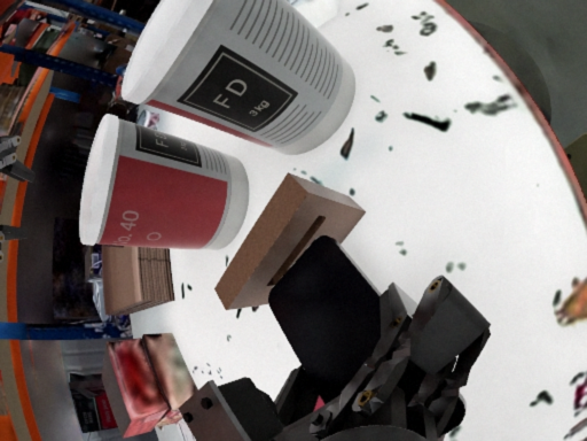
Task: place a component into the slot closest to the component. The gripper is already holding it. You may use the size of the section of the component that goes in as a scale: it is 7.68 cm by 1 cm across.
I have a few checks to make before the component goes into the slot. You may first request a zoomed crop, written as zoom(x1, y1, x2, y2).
zoom(210, 140, 460, 390)
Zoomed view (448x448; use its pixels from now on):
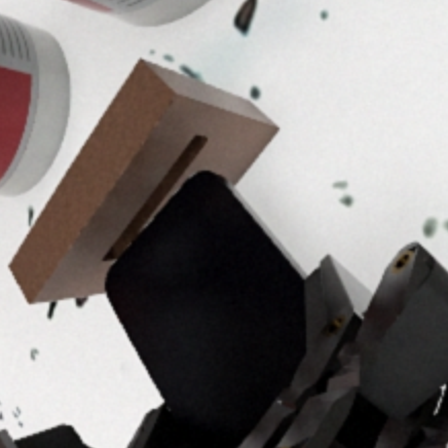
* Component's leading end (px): (153, 224)
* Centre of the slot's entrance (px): (152, 203)
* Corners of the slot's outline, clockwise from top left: (195, 134), (210, 137), (116, 259), (100, 261)
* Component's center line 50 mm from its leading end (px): (212, 314)
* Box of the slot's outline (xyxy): [100, 134, 210, 261]
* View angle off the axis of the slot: 62 deg
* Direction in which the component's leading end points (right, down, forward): [-0.45, -0.61, 0.65]
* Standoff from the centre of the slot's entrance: 8.9 mm
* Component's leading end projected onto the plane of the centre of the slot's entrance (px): (142, 210)
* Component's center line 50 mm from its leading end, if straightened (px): (222, 312)
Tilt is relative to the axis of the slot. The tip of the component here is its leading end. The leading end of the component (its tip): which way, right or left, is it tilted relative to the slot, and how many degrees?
Right, 4°
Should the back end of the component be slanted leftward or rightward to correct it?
It should be slanted rightward.
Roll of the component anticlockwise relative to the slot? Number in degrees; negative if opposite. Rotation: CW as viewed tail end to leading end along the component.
-5
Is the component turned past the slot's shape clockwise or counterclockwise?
clockwise
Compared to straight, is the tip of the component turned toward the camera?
No
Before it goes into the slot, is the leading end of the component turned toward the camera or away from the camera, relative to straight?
away
